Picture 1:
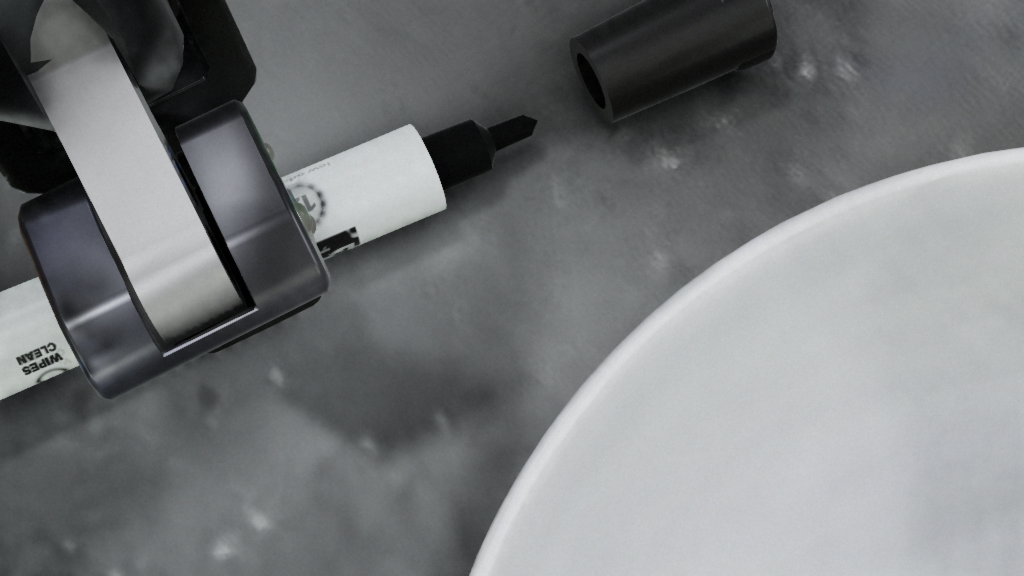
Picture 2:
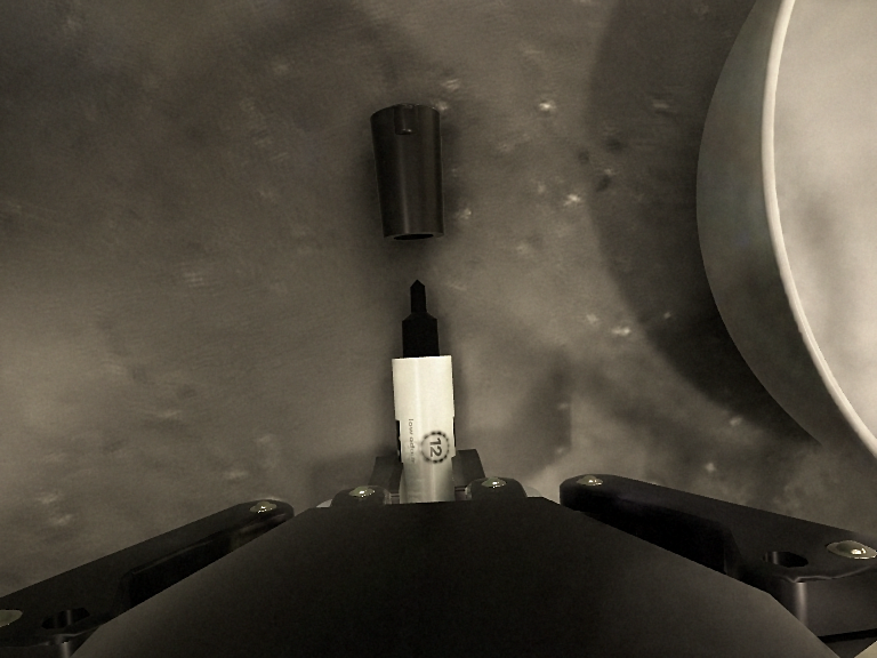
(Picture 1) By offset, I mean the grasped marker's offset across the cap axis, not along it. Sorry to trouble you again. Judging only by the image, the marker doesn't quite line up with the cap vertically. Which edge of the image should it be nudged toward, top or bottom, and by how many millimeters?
Top, 2 mm

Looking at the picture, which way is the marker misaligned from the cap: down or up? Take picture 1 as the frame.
Down

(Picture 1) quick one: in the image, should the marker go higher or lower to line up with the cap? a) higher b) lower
a

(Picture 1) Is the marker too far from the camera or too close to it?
Too far from the camera, by 3 mm.

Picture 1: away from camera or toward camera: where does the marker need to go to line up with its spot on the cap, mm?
toward camera, 3 mm

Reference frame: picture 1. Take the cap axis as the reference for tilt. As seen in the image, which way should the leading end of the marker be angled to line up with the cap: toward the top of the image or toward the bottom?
top

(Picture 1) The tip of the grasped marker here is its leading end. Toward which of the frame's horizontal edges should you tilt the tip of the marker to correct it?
Toward the top edge

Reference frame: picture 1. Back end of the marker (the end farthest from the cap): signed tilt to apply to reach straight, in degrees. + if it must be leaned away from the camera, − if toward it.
2°

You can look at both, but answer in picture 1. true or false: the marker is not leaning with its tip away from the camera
false
